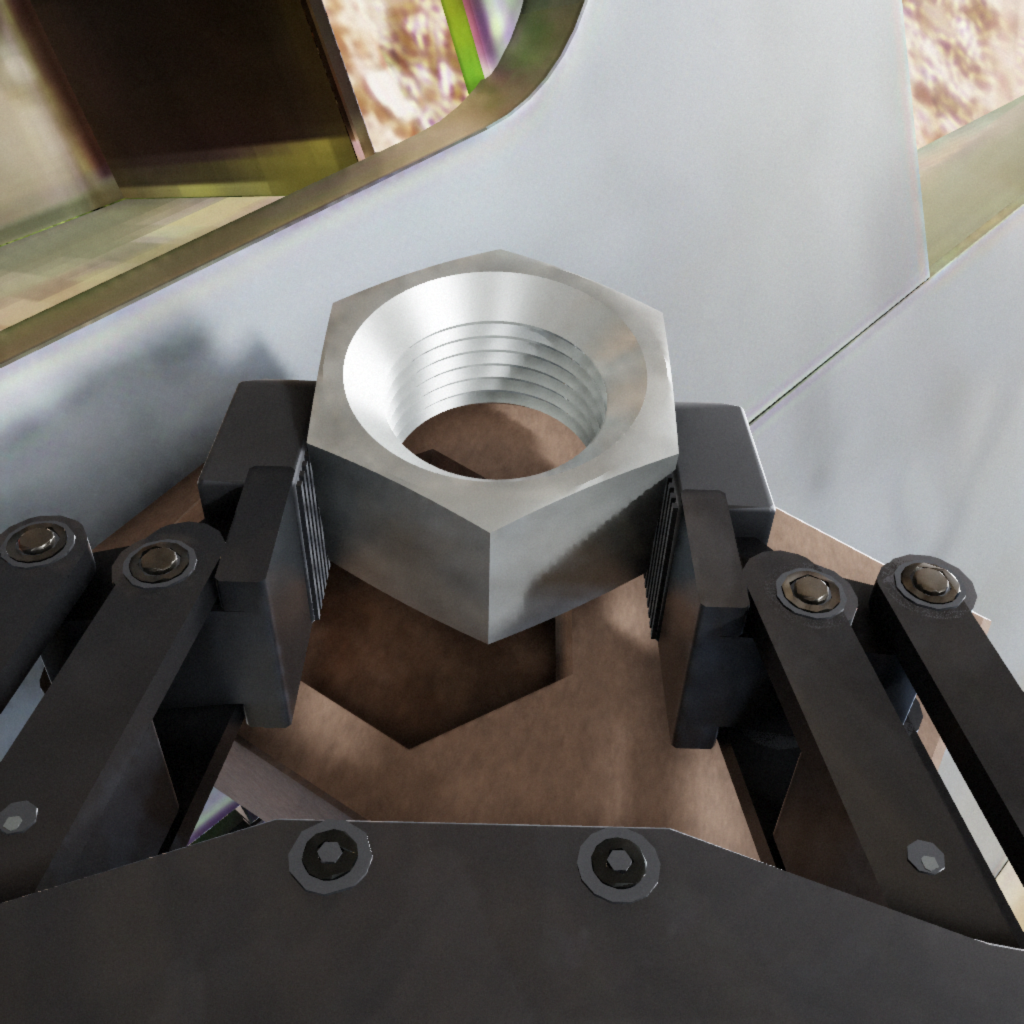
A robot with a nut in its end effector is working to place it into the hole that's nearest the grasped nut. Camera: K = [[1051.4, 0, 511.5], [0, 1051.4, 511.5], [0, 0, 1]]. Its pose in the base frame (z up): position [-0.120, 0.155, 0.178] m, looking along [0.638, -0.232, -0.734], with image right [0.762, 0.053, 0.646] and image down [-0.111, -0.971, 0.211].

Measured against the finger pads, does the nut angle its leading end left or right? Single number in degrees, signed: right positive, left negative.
1
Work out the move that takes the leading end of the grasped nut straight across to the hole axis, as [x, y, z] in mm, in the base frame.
[-8.3, -3.6, -0.5]
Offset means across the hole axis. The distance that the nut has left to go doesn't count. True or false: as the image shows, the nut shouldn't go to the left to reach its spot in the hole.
False
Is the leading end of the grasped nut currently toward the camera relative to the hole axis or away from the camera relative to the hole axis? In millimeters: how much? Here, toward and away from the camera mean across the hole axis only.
away, 6.5 mm
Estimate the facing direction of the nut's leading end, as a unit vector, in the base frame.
[0.40, -0.79, -0.45]
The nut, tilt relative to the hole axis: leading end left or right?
right
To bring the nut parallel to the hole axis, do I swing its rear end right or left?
right
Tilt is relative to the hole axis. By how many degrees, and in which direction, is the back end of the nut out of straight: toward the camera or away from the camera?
3°, away from the camera
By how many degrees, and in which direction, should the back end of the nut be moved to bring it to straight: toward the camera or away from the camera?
3°, toward the camera
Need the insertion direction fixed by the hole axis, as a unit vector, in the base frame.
[0.36, -0.76, -0.55]
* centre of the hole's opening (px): (421, 584)
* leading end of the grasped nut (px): (493, 497)
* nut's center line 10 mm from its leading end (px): (494, 433)
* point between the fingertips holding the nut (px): (492, 445)
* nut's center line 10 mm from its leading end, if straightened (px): (504, 438)
